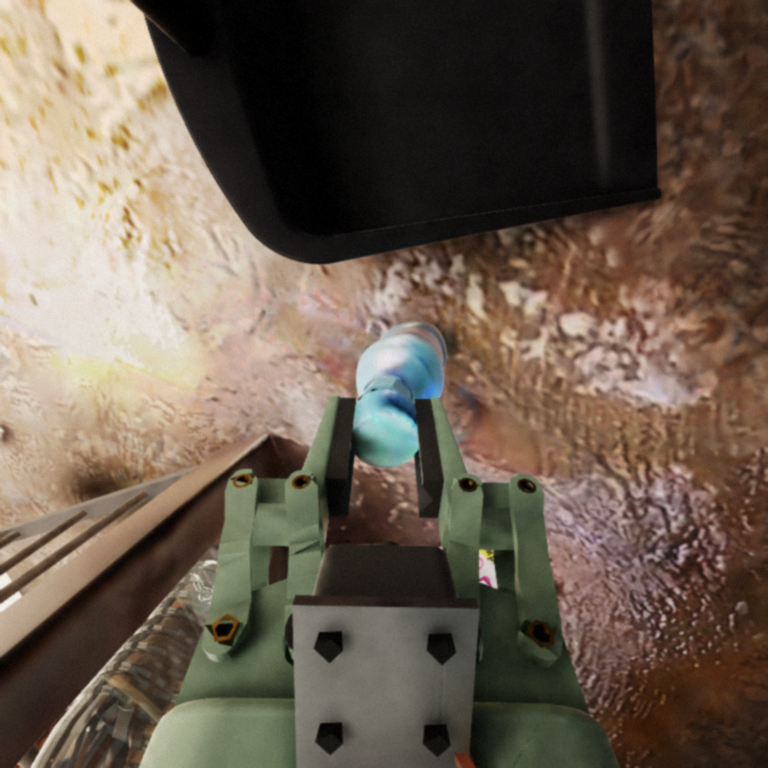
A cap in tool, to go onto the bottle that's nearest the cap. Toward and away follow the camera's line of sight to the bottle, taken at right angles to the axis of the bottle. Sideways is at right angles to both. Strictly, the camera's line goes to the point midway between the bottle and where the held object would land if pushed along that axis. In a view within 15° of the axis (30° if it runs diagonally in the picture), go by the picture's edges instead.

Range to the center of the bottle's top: 18.4 cm
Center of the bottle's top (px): x=382, y=410
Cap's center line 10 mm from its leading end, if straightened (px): x=381, y=424
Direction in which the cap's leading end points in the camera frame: [0.01, -0.51, 0.86]
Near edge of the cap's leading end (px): x=399, y=390
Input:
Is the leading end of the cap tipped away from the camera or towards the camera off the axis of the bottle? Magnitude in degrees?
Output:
10° towards
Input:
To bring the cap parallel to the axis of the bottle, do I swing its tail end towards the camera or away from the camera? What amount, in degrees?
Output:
10° towards
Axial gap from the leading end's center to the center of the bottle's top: 8 mm
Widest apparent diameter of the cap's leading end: 67 px
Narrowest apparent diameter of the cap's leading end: 54 px
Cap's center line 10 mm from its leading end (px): x=385, y=429
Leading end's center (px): x=385, y=416
